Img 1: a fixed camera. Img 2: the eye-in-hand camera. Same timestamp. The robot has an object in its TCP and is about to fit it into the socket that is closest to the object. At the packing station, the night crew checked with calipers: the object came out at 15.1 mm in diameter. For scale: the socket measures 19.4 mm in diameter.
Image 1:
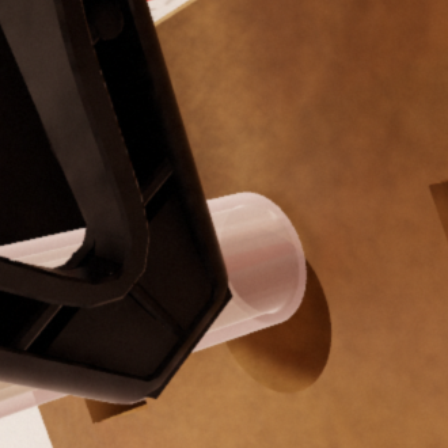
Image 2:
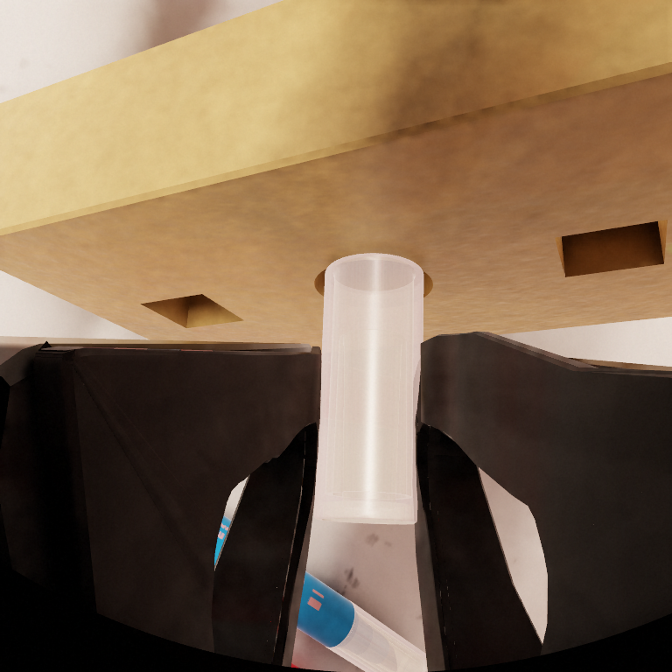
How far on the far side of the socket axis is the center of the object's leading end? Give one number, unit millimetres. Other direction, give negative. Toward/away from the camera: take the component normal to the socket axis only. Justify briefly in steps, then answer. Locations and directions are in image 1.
Image 1: leading end at (258, 258), socket at (269, 311)
Image 2: leading end at (374, 274), socket at (373, 286)
Let g be the gap along the axis, d the offset away from image 1's camera, and s the offset downward in image 1
s ≈ -6.1 mm
In image 1 it looks -0.8 mm out along the axis: 0.78 g + 0.62 d + 0.02 s = -0.8
In image 2 it looks 0.1 mm across the axis (right is positive): -0.94 d + 0.34 s = 0.1
Solving: g = 1.0 mm, d = -2.3 mm
So: -2.3
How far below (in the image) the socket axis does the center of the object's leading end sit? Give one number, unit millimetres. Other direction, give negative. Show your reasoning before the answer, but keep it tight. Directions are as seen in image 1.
Leading end at (258, 258), socket at (269, 311)
Gap along the axis ≈ 1.0 mm
Pushed straight in, it lands at (265, 256)
Its miss has a component of 54.1 px toward the top of the picture
Scale that way ≈ 8.85 px/mm
Offset = 54.1 / 8.85 = 6.1 mm
So: -6.1
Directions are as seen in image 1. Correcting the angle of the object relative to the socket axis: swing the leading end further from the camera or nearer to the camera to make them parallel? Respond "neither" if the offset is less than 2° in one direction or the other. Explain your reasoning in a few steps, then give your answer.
If it were straight, the object would be seen about 51° from end-on
It's seen about 52° from end-on
Its back end leans 52 - 51 = 1° further from the camera, so its leading end points nearer to the camera
So: neither
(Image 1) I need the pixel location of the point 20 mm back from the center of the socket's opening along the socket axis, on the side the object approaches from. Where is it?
(113, 363)
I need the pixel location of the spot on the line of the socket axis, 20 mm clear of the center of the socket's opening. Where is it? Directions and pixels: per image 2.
(371, 405)
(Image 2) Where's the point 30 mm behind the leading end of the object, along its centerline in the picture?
(369, 472)
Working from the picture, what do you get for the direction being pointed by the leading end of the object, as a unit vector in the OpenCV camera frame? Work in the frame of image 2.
[0.04, -0.94, 0.32]
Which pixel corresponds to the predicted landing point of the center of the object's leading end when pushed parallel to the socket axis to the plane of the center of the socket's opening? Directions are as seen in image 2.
(374, 268)
